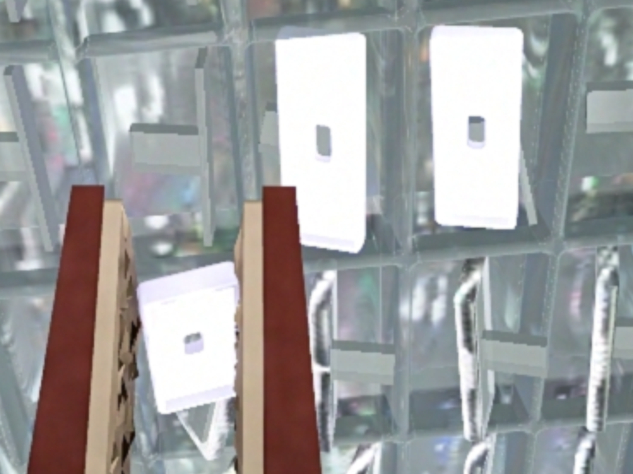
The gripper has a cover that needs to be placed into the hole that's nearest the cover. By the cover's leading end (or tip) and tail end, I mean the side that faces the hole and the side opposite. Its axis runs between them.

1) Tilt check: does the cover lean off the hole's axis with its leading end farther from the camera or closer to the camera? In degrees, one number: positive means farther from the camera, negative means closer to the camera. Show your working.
If it were straight, the cover would be seen about 47° from end-on
It's seen about 66° from end-on
Its tail end leans 66 - 47 = 19° farther from the camera, so its leading end points closer to the camera
Answer: -19
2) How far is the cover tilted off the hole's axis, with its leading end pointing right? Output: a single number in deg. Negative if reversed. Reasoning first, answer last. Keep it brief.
Leading end at [190, 332]
10 mm back along its center line: [210, 403]
If it were straight, that would be at [192, 392]
The difference has a component of 17.9 px right
At about 8.12 px/mm, that's 17.9 / 8.12 = 2.2 mm
Its tail end leans asin(2.2 / 10) = 13° that way, so its leading end points left
Answer: -13
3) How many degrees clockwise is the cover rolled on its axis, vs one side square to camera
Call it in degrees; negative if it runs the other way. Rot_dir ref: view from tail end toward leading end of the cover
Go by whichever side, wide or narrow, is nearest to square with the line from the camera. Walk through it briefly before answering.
Across its leading end, its midline runs from [145, 344] to [236, 321]
Square to the camera, that would run from [145, 345] to [236, 319]
So it's rolled about 4° clockwise
Answer: 4
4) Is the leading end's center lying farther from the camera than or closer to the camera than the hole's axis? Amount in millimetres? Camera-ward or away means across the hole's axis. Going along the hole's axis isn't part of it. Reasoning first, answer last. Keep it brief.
Leading end at [190, 332], hole at [168, 172]
Gap along the axis ≈ 29.8 mm
Pushed straight in, it lands at [185, 182]
Its miss has a component of 10.9 px farther from the camera
Scale that way ≈ 5.33 px/mm
Offset = 10.9 / 5.33 = 2.0 mm
Answer: Farther, 2.0 mm
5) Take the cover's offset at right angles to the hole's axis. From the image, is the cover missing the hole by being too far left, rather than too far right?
No
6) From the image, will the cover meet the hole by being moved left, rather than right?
Yes
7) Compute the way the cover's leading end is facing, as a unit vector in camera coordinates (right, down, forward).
[-0.25, -0.85, 0.47]
